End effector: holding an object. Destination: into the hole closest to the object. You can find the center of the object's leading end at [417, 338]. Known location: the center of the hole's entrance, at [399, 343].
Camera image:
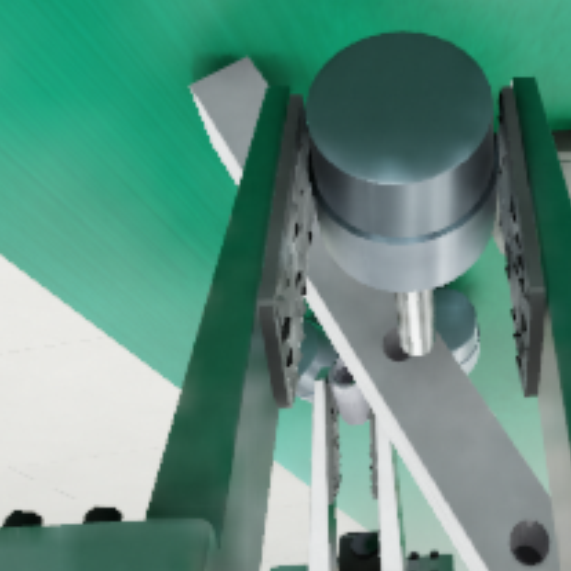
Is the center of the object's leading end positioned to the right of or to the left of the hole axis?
Right
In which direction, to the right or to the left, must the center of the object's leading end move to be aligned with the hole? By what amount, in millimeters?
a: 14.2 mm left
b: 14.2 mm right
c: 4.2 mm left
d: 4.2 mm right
c
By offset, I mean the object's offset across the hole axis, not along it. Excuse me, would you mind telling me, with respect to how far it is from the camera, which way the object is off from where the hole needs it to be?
Too near the camera
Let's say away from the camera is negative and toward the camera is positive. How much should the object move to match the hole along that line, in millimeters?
-5.6 mm
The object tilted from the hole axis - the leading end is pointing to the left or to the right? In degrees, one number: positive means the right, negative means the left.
-1.2
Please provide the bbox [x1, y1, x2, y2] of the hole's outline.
[382, 326, 417, 361]
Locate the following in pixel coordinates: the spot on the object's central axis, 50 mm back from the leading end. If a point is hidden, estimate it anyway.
[409, 232]
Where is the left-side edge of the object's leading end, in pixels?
[399, 341]
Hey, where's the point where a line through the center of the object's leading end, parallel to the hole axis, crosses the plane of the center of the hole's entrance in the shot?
[420, 363]
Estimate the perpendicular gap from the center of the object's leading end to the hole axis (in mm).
7.0 mm
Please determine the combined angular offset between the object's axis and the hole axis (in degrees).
1.2 deg
